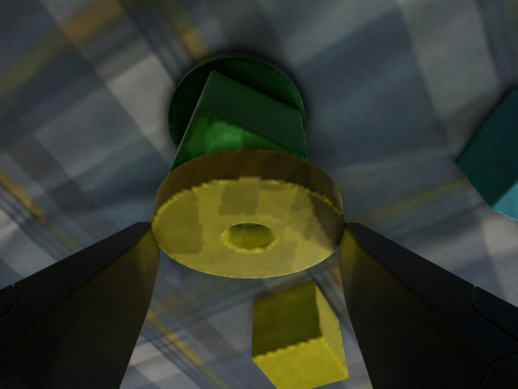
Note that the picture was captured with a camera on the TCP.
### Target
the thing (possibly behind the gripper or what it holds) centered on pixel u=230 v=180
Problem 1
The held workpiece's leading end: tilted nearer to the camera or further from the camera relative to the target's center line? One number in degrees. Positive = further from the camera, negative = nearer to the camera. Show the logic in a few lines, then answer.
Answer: Leading end at (249,209)
10 mm back along its center line: (248,246)
If it were straight, that would be at (247,236)
The difference has a component of 11.8 px further from the camera
At about 3.46 px/mm, that's 11.8 / 3.46 = 3.4 mm
Its back end leans asin(3.4 / 10) = 20° that way, so its leading end points nearer to the camera
Answer: -20
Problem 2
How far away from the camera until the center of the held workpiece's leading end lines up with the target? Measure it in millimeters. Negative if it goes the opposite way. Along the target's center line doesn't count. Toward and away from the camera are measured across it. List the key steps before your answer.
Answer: Leading end at (249,209), target at (230,180)
Gap along the axis ≈ 9.9 mm
Pushed straight on, it lands at (250,187)
Its miss has a component of 5.1 px further from the camera
Scale that way ≈ 3.27 px/mm
Offset = 5.1 / 3.27 = 1.6 mm
Answer: -1.6
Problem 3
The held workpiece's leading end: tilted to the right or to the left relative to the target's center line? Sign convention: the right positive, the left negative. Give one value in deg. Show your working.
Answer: Leading end at (249,209)
10 mm back along its center line: (248,246)
If it were straight, that would be at (247,236)
The difference has a component of 2.6 px to the right
At about 4.48 px/mm, that's 2.6 / 4.48 = 0.6 mm
Its back end leans asin(0.6 / 10) = 3° that way, so its leading end points to the left
Answer: -3
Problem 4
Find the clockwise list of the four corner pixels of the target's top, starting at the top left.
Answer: (197,105), (311,157), (258,241), (156,202)
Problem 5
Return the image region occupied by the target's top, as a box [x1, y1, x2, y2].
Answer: [156, 105, 311, 241]
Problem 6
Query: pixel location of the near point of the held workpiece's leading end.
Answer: (260,147)
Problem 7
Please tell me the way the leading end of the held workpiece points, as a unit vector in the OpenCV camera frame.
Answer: [-0.01, -0.81, 0.59]
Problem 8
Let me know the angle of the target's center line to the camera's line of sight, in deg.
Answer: 32
